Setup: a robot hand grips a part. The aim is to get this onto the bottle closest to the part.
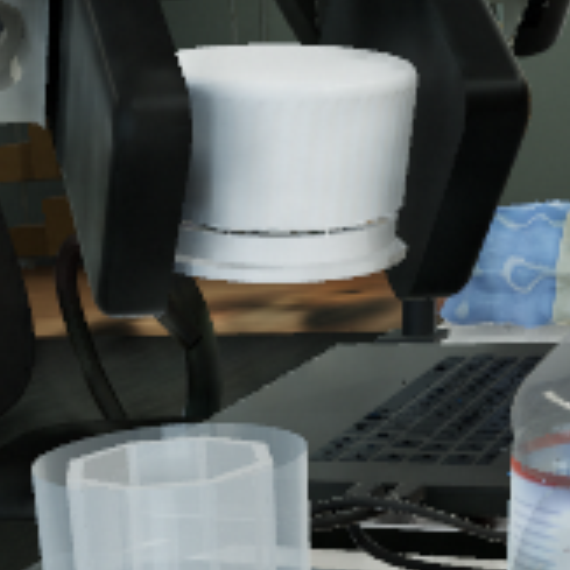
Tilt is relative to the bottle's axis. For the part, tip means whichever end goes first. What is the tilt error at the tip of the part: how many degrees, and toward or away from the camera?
8° away from the camera

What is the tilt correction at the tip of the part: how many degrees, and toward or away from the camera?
8° toward the camera

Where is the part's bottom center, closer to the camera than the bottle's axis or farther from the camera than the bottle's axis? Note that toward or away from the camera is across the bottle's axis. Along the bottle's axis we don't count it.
farther

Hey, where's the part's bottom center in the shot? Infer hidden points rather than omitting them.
(265, 250)

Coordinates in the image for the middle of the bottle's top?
(168, 461)

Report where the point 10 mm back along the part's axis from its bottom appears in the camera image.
(272, 138)

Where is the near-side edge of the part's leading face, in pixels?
(269, 288)

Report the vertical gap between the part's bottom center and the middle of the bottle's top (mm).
18

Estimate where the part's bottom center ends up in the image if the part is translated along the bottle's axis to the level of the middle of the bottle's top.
(270, 432)
